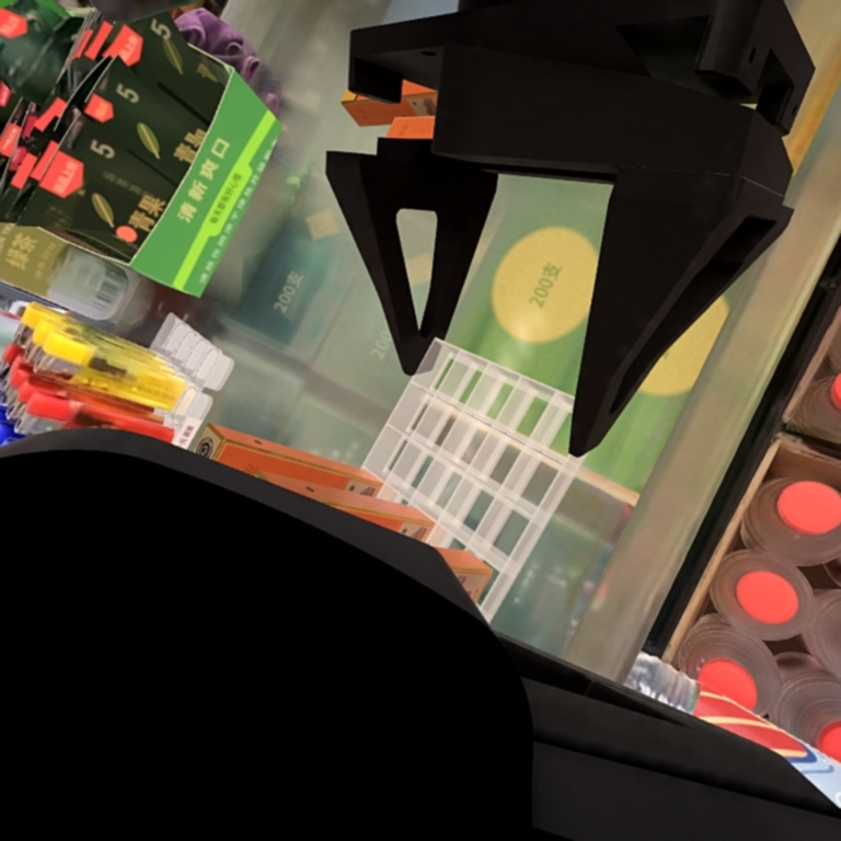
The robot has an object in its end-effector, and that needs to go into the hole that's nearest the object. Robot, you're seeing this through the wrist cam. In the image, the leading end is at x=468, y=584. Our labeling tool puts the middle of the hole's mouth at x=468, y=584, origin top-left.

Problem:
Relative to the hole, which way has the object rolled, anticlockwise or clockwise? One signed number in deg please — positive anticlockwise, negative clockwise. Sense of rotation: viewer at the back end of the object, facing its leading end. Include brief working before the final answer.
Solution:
Across its leading end, its midline runs from x=455, y=608 to x=481, y=559
Matched to the hole, that would run from x=455, y=607 to x=481, y=560
So it's rolled about 2° anticlockwise
Final answer: +2

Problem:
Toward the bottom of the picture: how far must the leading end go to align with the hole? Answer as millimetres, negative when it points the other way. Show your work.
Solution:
Leading end at x=468, y=584, hole at x=468, y=584
Gap along the axis ≈ 1.0 mm
Pushed straight in, it lands at x=469, y=584
Its miss has a component of 0.8 px toward the top of the picture
Scale that way ≈ 3.35 px/mm
Offset = 0.8 / 3.35 = 0.2 mm
Final answer: +0.2
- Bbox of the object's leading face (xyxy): [443, 549, 494, 619]
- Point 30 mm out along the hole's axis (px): x=418, y=585
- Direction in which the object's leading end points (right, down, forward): [0.61, 0.27, 0.74]
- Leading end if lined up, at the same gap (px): x=467, y=584
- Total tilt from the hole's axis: 6 deg
